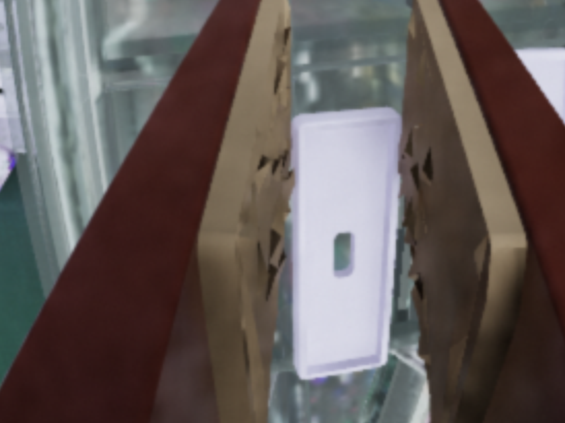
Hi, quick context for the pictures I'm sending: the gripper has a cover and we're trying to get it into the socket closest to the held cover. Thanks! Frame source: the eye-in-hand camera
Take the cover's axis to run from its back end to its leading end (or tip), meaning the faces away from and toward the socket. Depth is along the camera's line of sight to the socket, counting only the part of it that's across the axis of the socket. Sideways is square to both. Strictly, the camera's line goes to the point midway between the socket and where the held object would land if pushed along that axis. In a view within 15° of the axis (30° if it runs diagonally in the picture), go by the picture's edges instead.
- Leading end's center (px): (340, 248)
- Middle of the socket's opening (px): (380, 218)
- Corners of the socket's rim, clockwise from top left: (293, 73), (459, 55), (446, 326), (307, 356)
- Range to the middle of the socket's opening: 8.8 cm
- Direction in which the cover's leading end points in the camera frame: [-0.25, -0.26, 0.93]
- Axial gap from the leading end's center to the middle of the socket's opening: 4.8 mm
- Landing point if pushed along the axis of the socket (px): (329, 230)
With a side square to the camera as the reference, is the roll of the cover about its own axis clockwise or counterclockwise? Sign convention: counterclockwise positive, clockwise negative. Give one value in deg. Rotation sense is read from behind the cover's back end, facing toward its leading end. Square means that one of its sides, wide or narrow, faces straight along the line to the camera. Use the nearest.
-25
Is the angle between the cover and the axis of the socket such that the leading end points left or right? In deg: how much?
Right, 1°
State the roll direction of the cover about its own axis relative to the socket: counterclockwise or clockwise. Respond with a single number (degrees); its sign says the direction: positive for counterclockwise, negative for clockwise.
-2
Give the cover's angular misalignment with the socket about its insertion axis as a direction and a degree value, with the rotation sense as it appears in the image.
clockwise 2 deg
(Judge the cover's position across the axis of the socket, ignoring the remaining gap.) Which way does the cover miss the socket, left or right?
left
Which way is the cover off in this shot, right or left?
It's off to the left.
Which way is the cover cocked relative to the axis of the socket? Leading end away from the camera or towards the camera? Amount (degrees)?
Towards, 1°
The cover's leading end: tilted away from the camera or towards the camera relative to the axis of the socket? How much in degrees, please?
Towards, 1°
